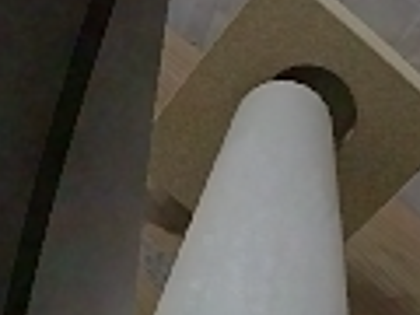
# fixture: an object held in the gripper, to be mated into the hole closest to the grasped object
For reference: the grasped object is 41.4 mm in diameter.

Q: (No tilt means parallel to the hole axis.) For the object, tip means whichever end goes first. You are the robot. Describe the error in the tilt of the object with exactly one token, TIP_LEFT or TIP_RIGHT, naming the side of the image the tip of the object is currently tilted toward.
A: TIP_LEFT

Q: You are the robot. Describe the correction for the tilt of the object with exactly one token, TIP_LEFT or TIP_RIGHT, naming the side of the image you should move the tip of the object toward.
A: TIP_RIGHT

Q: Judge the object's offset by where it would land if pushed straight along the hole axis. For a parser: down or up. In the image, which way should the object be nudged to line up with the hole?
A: up

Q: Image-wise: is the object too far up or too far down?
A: Too far down

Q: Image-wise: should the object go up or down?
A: Up

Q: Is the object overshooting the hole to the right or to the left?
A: left

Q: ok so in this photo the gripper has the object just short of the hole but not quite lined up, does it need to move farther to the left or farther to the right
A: farther to the right
